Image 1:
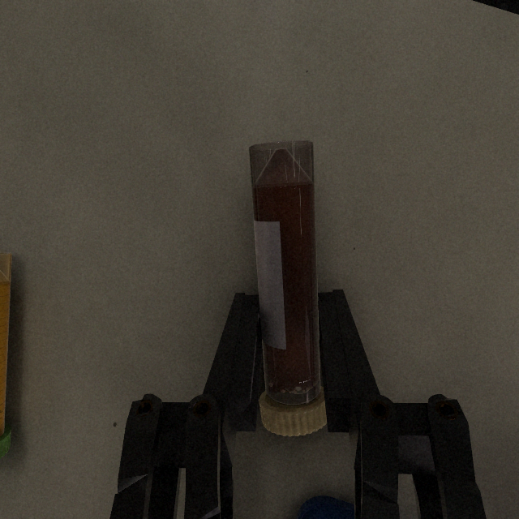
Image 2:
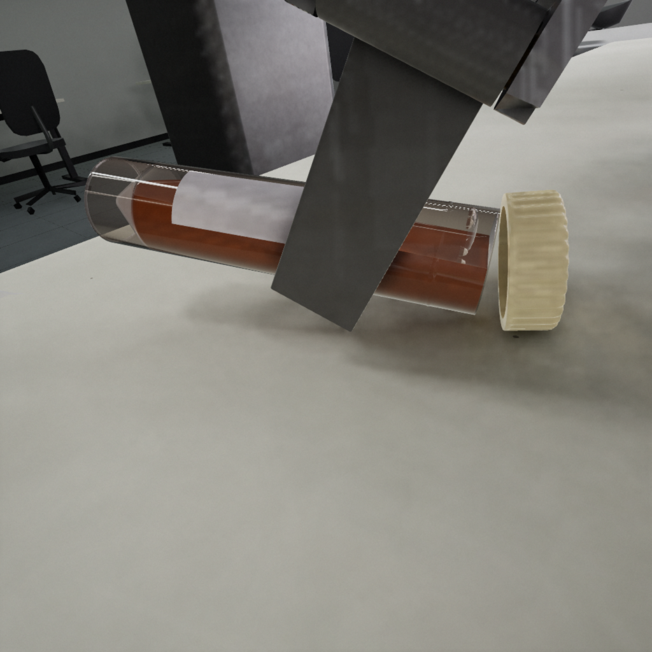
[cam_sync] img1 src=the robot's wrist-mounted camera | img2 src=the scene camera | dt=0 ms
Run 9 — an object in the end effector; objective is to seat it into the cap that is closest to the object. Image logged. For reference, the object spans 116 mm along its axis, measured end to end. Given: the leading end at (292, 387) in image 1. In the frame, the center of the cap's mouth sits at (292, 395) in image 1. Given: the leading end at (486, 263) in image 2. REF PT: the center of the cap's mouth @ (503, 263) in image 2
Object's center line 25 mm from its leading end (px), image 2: (391, 246)
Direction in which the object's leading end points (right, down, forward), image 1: [0.07, 0.97, 0.23]
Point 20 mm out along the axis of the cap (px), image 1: (287, 356)
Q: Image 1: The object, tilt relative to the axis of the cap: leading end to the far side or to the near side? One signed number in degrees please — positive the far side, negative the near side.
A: 12
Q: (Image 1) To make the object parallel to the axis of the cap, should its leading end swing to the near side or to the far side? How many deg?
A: 12° to the near side
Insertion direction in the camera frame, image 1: [0.13, 0.99, 0.02]
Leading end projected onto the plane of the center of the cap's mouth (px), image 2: (502, 262)
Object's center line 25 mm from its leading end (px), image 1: (290, 342)
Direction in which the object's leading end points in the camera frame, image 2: [0.94, 0.22, -0.25]
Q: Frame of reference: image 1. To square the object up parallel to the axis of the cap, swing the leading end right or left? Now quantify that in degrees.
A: 4° right
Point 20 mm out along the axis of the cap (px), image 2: (422, 266)
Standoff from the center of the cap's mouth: 3.8 mm
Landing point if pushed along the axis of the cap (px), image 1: (293, 395)
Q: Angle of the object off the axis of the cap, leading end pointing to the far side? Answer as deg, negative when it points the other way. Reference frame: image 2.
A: 1
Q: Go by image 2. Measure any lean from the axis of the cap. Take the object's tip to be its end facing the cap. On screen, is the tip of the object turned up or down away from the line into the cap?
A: down
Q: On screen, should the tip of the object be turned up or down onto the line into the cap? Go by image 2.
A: up
